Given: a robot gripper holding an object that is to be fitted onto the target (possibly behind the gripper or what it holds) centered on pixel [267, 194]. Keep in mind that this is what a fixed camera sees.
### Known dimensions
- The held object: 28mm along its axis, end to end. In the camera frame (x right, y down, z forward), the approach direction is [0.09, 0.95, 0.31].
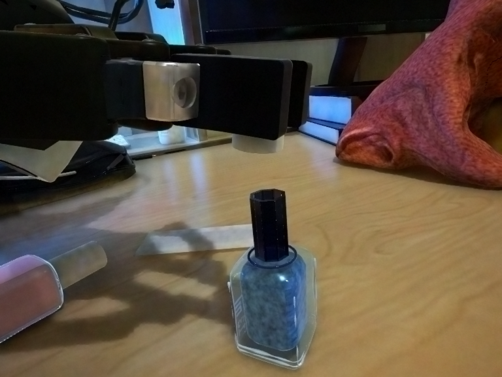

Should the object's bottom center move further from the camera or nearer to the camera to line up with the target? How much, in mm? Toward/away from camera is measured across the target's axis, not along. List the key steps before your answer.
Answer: Bottom at [257, 146], target at [267, 194]
Gap along the axis ≈ 17.4 mm
Pushed straight on, it lands at [261, 193]
Its miss has a component of 1.4 px further from the camera
Scale that way ≈ 0.92 px/mm
Offset = 1.4 / 0.92 = 1.5 mm
Answer: 1.5 mm nearer
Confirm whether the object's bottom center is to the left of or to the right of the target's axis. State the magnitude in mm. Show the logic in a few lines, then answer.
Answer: Bottom at [257, 146], target at [267, 194]
Gap along the axis ≈ 17.4 mm
Pushed straight on, it lands at [261, 193]
Its miss has a component of 6.2 px to the left
Scale that way ≈ 2.76 px/mm
Offset = 6.2 / 2.76 = 2.2 mm
Answer: 2.2 mm left
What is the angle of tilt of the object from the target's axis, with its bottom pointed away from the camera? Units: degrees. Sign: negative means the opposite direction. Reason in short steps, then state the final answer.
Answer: If it were straight, the object would be seen about 79° from end-on
It's seen about 75° from end-on
Its top leans 79 - 75 = 4° nearer to the camera, so its bottom points further from the camera
Answer: 4
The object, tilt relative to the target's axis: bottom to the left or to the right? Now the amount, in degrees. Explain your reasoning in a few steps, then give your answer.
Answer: Bottom at [257, 146]
10 mm back along its center line: [259, 117]
If it were straight, that would be at [254, 117]
The difference has a component of 4.4 px to the right
At about 2.97 px/mm, that's 4.4 / 2.97 = 1.5 mm
Its top leans asin(1.5 / 10) = 9° that way, so its bottom points to the left
Answer: 9° left
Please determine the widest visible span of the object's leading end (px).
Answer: 51
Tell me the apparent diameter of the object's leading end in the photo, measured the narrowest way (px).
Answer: 14
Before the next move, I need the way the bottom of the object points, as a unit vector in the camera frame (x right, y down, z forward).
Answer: [-0.06, 0.92, 0.39]
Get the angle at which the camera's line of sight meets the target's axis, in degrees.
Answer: 70
